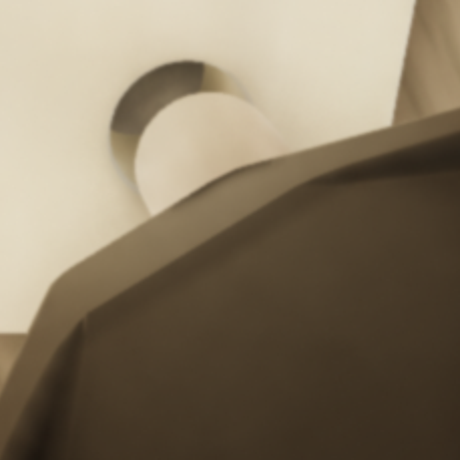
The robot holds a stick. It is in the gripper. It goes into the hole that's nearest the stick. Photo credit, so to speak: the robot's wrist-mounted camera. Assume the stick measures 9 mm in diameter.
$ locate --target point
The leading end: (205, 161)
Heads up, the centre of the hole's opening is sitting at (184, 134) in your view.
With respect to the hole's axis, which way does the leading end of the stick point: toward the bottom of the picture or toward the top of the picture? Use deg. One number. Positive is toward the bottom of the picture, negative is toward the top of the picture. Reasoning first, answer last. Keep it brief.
Leading end at (205, 161)
10 mm back along its center line: (241, 211)
If it were straight, that would be at (250, 223)
The difference has a component of 12.2 px toward the top of the picture
At about 16.27 px/mm, that's 12.2 / 16.27 = 0.7 mm
Its rear end leans asin(0.7 / 10) = 4° that way, so its leading end points toward the bottom of the picture
So: +4
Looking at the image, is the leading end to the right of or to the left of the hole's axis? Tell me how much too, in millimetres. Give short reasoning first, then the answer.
Leading end at (205, 161), hole at (184, 134)
Gap along the axis ≈ 4.5 mm
Pushed straight in, it lands at (188, 136)
Its miss has a component of 3.7 px right
Scale that way ≈ 15.3 px/mm
Offset = 3.7 / 15.3 = 0.2 mm
So: 0.2 mm right
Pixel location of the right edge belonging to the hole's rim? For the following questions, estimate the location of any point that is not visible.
(256, 127)
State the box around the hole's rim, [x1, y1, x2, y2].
[110, 63, 256, 203]
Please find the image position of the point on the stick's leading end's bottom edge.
(208, 229)
